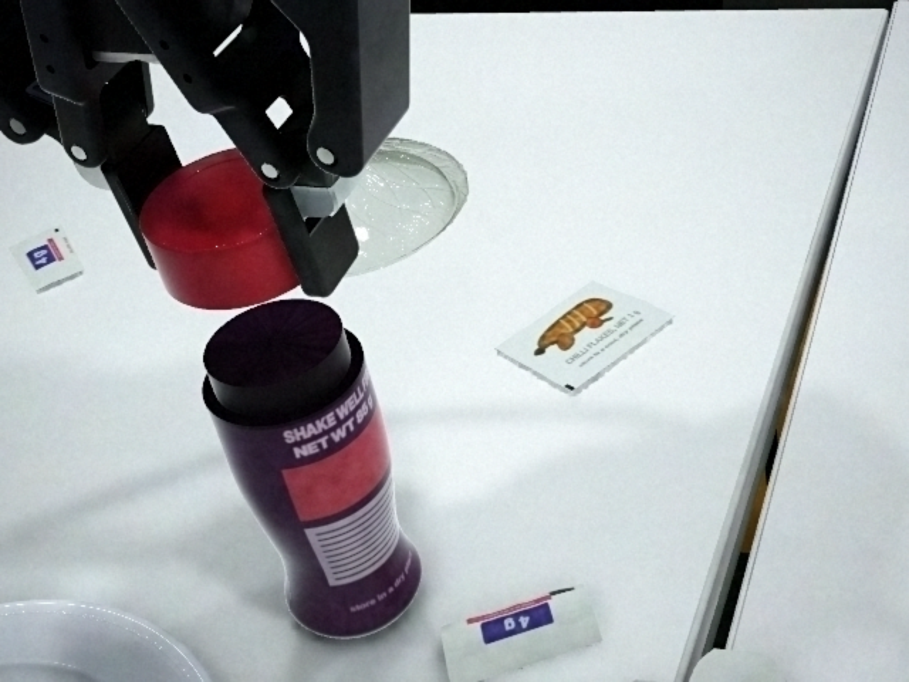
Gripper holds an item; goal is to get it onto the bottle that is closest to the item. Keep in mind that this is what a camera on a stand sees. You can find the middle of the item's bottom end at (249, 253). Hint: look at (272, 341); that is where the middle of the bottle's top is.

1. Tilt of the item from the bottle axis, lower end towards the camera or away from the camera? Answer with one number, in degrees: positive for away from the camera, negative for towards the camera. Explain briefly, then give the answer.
If it were straight, the item would be seen about 60° from end-on
It's seen about 57° from end-on
Its back end leans 60 - 57 = 3° towards the camera, so its lower end points away from the camera
Final answer: 3

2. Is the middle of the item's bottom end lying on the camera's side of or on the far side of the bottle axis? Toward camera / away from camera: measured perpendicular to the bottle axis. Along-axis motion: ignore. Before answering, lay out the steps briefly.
Lower end at (249, 253), bottle at (272, 341)
Gap along the axis ≈ 32.7 mm
Pushed straight on, it lands at (280, 346)
Its miss has a component of 7.2 px towards the camera
Scale that way ≈ 1.92 px/mm
Offset = 7.2 / 1.92 = 3.8 mm
Final answer: Camera's side
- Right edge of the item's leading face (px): (334, 224)
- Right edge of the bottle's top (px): (341, 318)
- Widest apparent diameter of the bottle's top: 143 px
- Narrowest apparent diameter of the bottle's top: 80 px
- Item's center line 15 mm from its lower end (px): (233, 209)
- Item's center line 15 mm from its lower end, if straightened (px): (233, 207)
